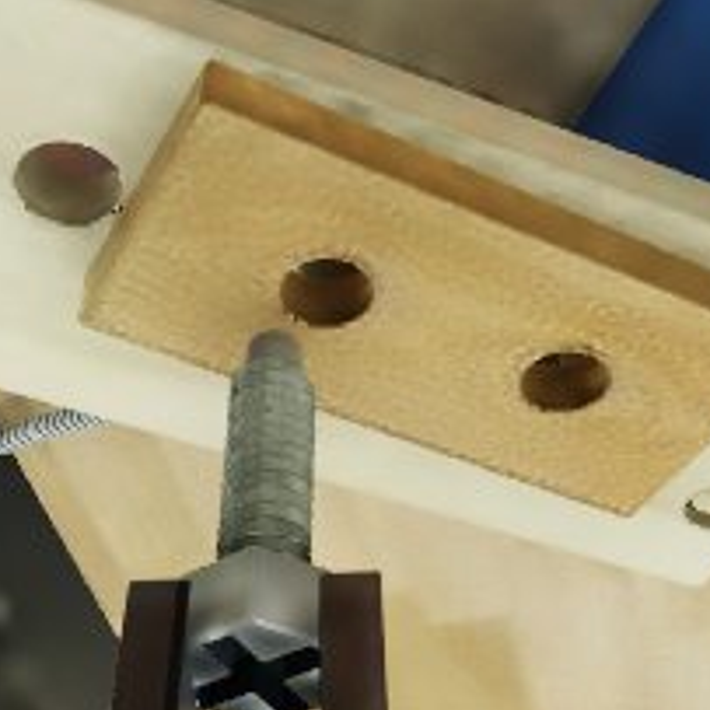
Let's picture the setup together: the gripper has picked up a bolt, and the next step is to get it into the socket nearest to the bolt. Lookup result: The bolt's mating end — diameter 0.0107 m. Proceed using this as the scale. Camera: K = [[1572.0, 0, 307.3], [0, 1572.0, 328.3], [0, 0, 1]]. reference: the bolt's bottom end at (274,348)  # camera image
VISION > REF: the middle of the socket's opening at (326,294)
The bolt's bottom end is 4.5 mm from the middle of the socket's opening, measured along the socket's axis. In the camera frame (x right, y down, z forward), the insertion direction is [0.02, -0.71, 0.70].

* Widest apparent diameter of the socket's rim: 94 px
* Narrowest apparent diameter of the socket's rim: 67 px
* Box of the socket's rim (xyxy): [280, 260, 373, 328]
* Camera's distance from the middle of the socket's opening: 20.4 cm
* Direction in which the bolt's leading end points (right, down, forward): [0.02, -0.67, 0.74]
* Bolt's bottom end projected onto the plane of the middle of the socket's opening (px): (276,324)

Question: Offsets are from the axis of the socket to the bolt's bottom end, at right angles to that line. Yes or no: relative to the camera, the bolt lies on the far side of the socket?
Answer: Yes

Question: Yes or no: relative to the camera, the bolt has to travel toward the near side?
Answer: Yes

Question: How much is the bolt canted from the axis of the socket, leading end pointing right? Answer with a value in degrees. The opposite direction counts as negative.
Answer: 0

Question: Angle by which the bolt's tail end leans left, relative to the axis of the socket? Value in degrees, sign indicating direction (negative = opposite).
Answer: 0

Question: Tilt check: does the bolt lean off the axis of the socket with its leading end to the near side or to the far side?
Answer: Far side
